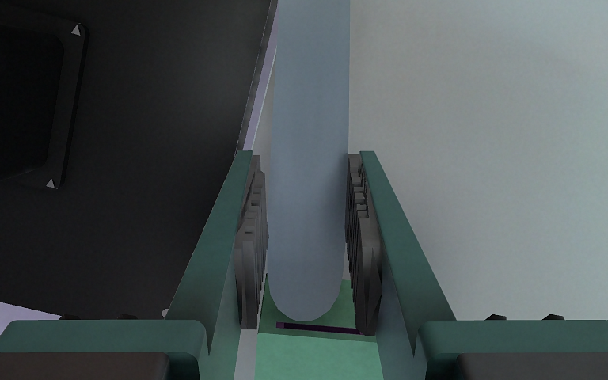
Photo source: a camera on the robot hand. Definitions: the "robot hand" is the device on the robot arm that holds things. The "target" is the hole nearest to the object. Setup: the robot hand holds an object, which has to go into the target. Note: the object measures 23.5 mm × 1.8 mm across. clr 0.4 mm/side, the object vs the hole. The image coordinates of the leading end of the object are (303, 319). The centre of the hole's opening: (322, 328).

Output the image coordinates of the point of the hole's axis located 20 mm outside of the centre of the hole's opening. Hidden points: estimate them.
(329, 275)
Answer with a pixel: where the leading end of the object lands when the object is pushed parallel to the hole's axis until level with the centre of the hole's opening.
(302, 327)
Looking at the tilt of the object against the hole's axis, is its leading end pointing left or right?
right
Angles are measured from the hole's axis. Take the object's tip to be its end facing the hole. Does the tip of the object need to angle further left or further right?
Further left
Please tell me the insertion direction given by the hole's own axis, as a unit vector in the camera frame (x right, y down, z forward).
[-0.09, 0.91, 0.40]
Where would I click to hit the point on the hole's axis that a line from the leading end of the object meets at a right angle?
(323, 321)
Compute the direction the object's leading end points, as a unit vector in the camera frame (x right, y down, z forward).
[-0.03, 0.96, 0.28]
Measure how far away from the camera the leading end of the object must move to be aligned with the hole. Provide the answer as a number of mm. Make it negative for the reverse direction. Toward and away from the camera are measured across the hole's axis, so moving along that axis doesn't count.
0.6
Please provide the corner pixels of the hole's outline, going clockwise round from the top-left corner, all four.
(284, 322), (359, 329), (360, 334), (283, 327)
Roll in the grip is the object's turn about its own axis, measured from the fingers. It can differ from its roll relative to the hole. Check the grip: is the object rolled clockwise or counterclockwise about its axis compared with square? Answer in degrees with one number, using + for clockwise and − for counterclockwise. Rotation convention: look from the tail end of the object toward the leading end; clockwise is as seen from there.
-2
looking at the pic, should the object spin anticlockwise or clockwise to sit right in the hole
clockwise
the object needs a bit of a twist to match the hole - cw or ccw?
cw
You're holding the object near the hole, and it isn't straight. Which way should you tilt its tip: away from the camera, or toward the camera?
away
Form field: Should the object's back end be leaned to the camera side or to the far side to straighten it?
The back end should be leaned 7° to the camera side.
